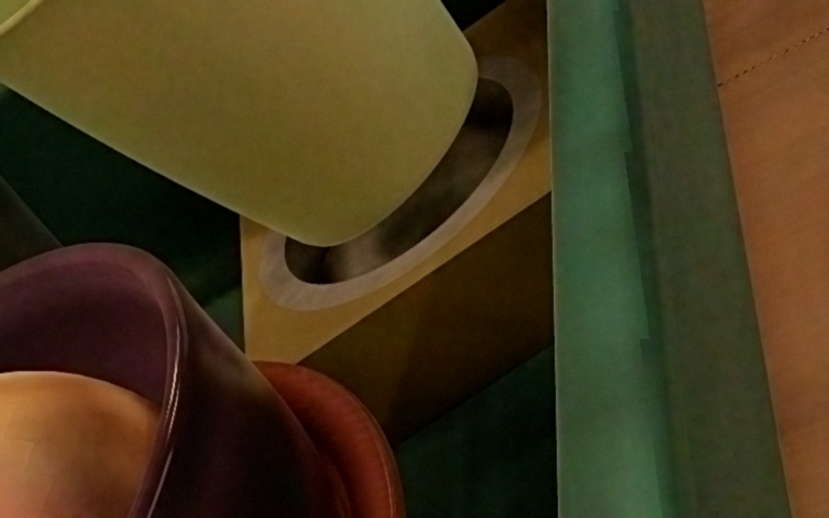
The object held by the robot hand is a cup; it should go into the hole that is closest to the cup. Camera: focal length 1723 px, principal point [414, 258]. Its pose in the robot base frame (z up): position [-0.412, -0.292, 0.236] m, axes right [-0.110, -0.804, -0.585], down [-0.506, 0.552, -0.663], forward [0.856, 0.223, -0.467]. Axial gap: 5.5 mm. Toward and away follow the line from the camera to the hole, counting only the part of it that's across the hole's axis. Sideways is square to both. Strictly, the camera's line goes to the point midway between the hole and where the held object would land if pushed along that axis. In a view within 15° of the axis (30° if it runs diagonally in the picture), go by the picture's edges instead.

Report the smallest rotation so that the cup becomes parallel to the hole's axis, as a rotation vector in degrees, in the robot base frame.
[8, 1, 0]
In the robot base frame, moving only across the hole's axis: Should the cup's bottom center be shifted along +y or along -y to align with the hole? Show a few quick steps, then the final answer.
Move right ≈ -3.1 mm, along [0.22, -0.97, 0.00]
Move farther from the camera ≈ -2.4 mm, along [0.97, 0.22, 0.00]
y: -3.1 × -0.97 + -2.4 × 0.22 = 2.5 mm
Final answer: +y
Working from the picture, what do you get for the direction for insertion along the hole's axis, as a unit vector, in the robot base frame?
[0.00, 0.00, -1.00]
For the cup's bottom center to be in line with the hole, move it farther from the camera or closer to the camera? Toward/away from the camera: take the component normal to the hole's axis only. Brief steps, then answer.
Bottom at [388, 146], hole at [395, 178]
Gap along the axis ≈ 5.5 mm
Pushed straight in, it lands at [403, 164]
Its miss has a component of 5.0 px farther from the camera
Scale that way ≈ 2.05 px/mm
Offset = 5.0 / 2.05 = 2.4 mm
Final answer: closer
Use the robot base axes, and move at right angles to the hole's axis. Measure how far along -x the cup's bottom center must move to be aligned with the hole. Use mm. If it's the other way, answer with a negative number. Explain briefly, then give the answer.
Move right ≈ -3.1 mm, along [0.22, -0.97, 0.00]
Move farther from the camera ≈ -2.4 mm, along [0.97, 0.22, 0.00]
x: -3.1 × 0.22 + -2.4 × 0.97 = -3.0 mm
Final answer: +3.0
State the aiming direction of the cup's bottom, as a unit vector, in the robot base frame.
[0.02, -0.14, -0.99]
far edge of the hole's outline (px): [359, 134]
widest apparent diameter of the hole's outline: 282 px
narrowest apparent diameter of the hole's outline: 122 px
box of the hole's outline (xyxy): [284, 78, 512, 284]
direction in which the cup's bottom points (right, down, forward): [0.69, 0.57, 0.45]
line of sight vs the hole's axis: 65°
